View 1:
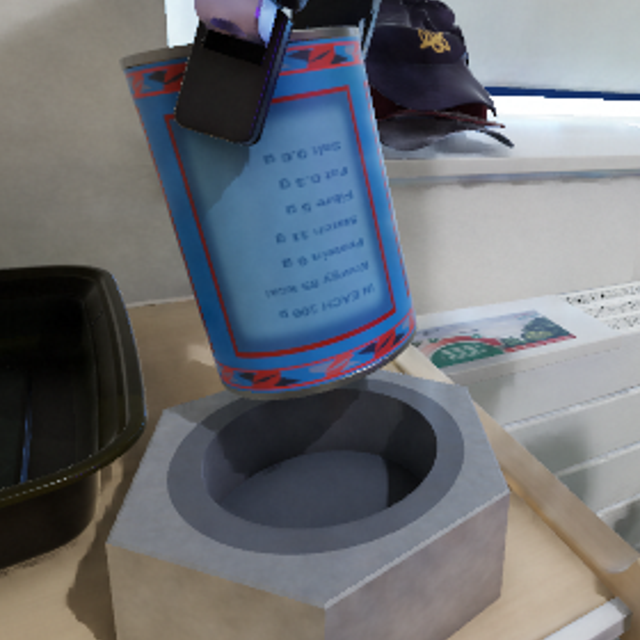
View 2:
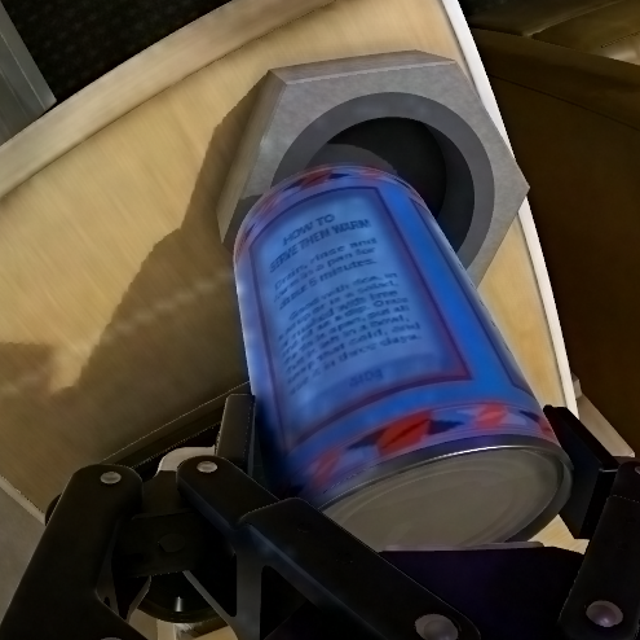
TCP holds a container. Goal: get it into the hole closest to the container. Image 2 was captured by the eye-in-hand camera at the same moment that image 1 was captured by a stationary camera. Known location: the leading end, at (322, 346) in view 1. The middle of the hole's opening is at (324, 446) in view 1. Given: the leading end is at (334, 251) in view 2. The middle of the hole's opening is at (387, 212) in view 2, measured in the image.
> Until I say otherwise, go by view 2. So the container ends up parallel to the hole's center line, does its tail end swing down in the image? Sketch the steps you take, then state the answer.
Leading end at (334, 251)
50 mm back along its center line: (369, 350)
If it were straight, that would be at (375, 321)
The difference has a component of 31.5 px down in the image
At about 2.87 px/mm, that's 31.5 / 2.87 = 11.0 mm
Its tail end leans asin(11.0 / 50) = 13° that way, so its leading end points up in the image
Answer: no
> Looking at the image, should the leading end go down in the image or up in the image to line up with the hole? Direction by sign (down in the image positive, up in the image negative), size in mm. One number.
-4.6
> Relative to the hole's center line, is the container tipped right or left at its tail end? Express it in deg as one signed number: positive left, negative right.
1
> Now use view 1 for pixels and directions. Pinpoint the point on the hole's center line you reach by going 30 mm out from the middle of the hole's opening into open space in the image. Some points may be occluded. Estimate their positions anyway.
(324, 370)
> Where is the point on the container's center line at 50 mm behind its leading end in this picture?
(291, 223)
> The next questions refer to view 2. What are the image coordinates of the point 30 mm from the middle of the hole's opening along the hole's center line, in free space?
(412, 240)
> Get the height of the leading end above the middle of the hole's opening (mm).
24.8 mm
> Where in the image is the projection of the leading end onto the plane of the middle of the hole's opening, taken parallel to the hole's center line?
(319, 226)
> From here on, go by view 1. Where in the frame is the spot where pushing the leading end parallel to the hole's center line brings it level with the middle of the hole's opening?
(322, 403)
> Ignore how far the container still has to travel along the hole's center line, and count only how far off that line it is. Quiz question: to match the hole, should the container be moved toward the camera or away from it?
Toward it
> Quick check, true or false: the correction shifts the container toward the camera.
True
